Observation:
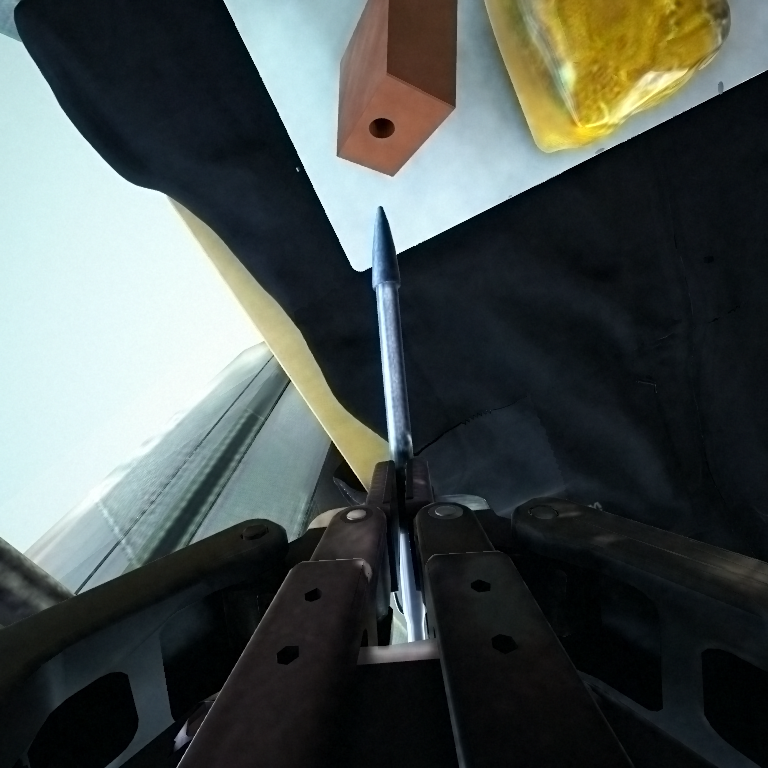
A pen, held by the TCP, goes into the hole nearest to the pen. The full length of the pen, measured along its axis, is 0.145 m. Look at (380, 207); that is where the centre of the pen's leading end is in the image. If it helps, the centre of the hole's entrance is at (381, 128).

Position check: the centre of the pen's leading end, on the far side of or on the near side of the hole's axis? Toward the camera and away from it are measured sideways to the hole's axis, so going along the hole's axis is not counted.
far side
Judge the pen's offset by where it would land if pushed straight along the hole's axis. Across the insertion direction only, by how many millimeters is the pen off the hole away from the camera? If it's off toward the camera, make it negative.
+5.5 mm
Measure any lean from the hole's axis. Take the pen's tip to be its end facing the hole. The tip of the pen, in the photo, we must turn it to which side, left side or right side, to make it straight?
right
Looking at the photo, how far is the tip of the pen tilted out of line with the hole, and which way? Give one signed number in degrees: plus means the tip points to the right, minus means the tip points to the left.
-6°
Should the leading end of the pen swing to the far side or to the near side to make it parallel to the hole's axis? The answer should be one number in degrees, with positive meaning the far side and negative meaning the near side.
-4
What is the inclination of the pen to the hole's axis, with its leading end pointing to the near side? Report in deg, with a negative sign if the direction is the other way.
-4
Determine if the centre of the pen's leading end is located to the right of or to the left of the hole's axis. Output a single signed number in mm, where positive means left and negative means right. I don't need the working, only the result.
-0.3
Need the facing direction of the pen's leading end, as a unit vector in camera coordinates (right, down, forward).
[-0.08, -0.99, 0.14]
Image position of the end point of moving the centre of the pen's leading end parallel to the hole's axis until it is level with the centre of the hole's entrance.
(382, 140)
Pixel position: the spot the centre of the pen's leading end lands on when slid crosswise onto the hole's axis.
(379, 198)
